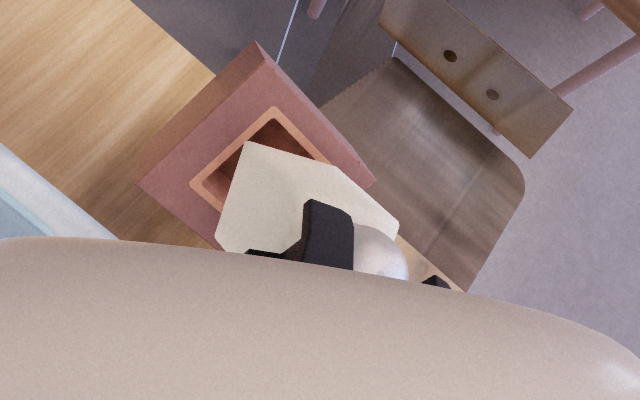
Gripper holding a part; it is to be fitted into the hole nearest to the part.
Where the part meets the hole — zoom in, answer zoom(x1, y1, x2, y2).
zoom(180, 90, 420, 330)
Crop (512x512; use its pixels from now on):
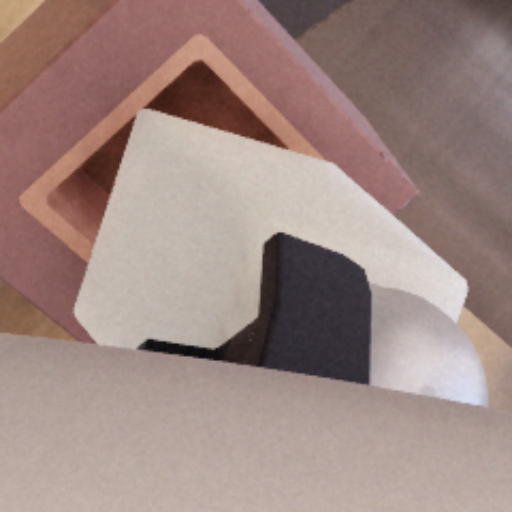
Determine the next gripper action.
Swing the part's tail end 11 deg left and 6 deg away from the camera, pivoting on its leading end. Turn it 27 deg clockwise, as seen from its tail end. Then push it straight in.
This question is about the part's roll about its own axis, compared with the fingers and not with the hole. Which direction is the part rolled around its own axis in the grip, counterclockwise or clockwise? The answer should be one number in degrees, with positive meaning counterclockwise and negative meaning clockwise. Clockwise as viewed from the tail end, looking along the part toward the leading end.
+18
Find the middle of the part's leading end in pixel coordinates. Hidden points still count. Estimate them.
(204,235)
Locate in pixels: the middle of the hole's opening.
(193,198)
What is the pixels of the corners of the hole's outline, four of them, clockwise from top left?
(41,200), (198,55), (336,196), (188,326)
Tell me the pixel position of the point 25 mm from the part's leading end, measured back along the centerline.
(252,284)
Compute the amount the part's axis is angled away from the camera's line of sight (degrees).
23 deg
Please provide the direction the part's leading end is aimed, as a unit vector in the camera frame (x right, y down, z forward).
[-0.35, -0.28, 0.89]
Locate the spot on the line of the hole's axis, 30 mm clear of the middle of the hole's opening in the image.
(215,278)
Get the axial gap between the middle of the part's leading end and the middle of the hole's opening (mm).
15 mm
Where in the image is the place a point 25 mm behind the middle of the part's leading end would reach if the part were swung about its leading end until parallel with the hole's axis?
(226,310)
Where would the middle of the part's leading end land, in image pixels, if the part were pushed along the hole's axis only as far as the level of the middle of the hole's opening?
(194,199)
